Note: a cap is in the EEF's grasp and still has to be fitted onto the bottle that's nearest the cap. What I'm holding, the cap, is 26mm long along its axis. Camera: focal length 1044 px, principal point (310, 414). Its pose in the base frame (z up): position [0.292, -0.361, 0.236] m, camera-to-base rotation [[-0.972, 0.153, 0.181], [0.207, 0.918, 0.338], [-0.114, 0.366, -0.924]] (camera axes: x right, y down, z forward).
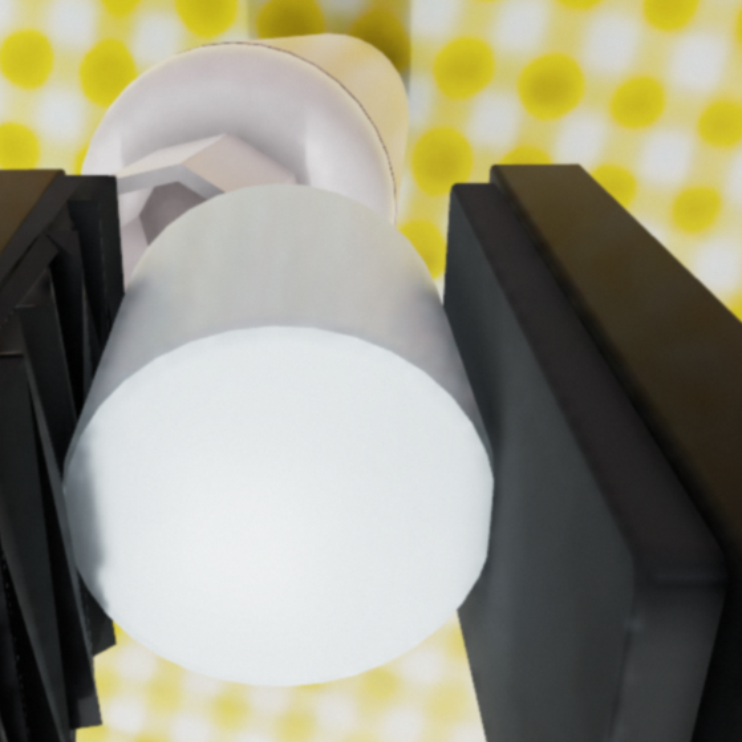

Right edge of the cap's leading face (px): (443, 337)

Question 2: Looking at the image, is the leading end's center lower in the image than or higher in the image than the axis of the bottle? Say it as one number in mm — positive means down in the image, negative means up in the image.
2

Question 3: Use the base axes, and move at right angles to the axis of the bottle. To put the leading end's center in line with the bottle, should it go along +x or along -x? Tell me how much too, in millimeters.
+x, 11 mm

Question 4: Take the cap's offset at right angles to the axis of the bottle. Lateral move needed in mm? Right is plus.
-12 mm

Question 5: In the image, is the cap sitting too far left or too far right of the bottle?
Right

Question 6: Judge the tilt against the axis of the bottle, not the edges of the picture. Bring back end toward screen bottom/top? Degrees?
Toward screen top, 7°

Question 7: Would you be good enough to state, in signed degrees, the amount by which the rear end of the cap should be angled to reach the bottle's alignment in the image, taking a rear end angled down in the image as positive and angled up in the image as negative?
-7°

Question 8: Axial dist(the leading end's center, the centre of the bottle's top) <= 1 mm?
No

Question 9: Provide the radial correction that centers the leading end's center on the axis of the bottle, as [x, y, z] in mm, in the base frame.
[11.1, -4.4, 0.0]
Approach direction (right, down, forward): [0.11, -0.37, 0.92]
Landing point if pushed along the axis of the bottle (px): (297, 307)
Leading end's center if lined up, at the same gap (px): (137, 312)
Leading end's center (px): (282, 341)
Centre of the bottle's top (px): (166, 282)

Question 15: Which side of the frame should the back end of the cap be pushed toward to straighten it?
Left

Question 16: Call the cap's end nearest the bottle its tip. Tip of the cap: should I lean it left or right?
Right.
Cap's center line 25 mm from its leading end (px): (281, 517)

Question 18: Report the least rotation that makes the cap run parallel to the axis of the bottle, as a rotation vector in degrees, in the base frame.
[8, 6, 0]
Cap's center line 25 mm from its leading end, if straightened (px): (221, 471)
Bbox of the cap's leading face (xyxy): [120, 182, 442, 477]

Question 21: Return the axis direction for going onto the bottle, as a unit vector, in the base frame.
[0.00, 0.00, -1.00]
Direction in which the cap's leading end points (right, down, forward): [-0.02, -0.48, 0.88]
